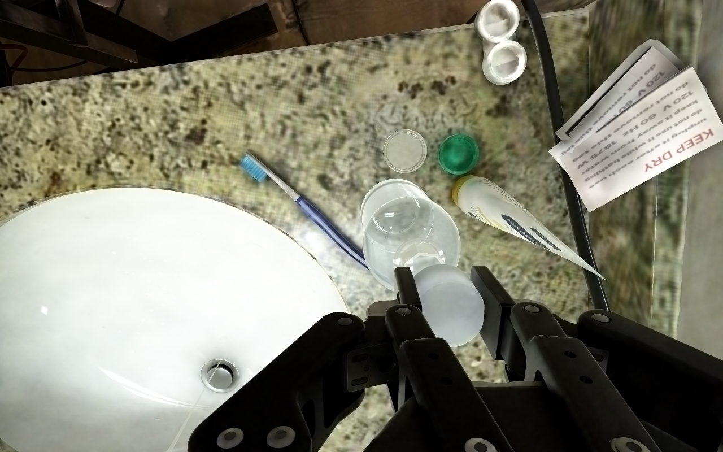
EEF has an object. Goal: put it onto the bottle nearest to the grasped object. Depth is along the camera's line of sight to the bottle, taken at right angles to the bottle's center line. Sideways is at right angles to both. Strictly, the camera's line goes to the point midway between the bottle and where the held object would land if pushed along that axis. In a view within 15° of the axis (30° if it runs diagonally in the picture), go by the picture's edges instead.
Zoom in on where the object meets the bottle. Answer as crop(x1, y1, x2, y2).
crop(370, 210, 490, 330)
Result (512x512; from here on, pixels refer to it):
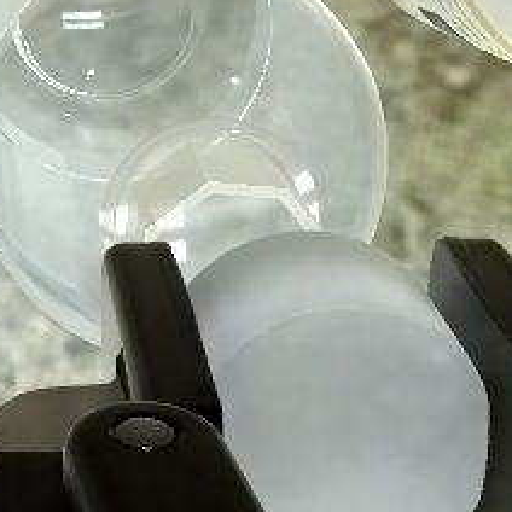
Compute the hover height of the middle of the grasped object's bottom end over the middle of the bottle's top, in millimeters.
28.1
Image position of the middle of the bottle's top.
[234, 275]
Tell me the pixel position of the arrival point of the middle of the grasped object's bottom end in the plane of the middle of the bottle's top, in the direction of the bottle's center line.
[250, 266]
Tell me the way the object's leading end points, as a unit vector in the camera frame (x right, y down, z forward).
[-0.01, -0.26, 0.97]
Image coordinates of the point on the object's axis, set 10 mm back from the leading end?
[320, 411]
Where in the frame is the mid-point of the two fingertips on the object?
[293, 329]
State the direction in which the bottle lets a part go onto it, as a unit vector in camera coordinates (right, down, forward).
[0.00, -0.24, 0.97]
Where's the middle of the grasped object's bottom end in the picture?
[298, 365]
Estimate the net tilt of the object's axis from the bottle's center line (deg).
1
